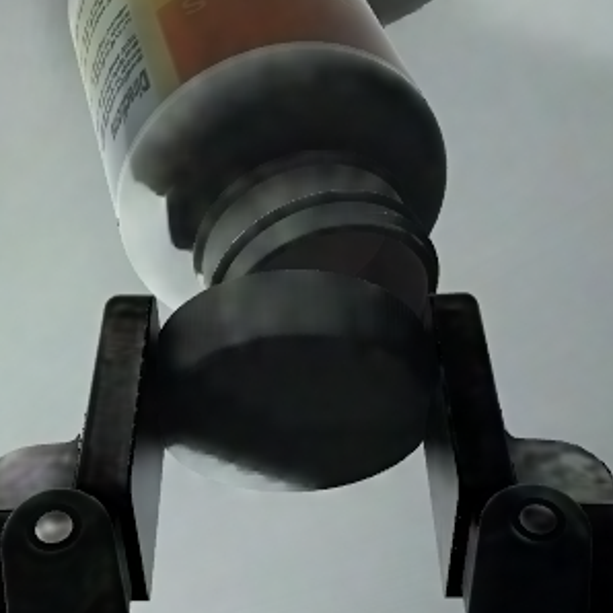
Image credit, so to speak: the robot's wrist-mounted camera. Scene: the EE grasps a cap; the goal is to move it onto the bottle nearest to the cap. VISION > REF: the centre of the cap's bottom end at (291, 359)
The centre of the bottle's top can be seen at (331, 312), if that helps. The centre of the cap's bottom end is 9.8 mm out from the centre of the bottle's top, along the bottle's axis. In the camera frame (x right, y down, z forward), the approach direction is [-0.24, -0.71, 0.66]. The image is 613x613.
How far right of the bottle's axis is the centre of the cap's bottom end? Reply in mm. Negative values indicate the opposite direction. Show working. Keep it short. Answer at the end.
Leading end at (291, 359), bottle at (331, 312)
Gap along the axis ≈ 9.8 mm
Pushed straight on, it lands at (275, 314)
Its miss has a component of 53.4 px left
Scale that way ≈ 6.51 px/mm
Offset = 53.4 / 6.51 = 8.2 mm
=> -8.2

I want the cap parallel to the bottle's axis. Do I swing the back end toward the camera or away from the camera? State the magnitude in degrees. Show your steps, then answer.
Leading end at (291, 359)
10 mm back along its center line: (293, 416)
If it were straight, that would be at (309, 409)
The difference has a component of 2.3 px away from the camera
At about 4.46 px/mm, that's 2.3 / 4.46 = 0.5 mm
Its back end leans asin(0.5 / 10) = 3° that way, so its leading end points toward the camera
=> Toward, 3 deg

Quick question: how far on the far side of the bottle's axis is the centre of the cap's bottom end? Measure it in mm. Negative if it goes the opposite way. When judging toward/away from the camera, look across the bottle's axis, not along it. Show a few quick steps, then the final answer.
Leading end at (291, 359), bottle at (331, 312)
Gap along the axis ≈ 9.8 mm
Pushed straight on, it lands at (275, 314)
Its miss has a component of 18.5 px toward the camera
Scale that way ≈ 4.49 px/mm
Offset = 18.5 / 4.49 = 4.1 mm
=> -4.1

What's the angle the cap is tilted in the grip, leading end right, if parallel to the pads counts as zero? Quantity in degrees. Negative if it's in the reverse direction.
-1

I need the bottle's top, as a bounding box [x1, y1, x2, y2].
[221, 224, 439, 390]

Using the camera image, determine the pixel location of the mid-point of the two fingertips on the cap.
(291, 342)

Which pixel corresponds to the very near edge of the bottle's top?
(303, 233)

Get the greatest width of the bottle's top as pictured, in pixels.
226 px

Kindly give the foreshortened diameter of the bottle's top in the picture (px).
154 px

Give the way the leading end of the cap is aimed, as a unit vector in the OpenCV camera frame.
[-0.02, -0.80, 0.60]

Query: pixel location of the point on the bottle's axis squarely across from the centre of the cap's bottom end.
(349, 357)
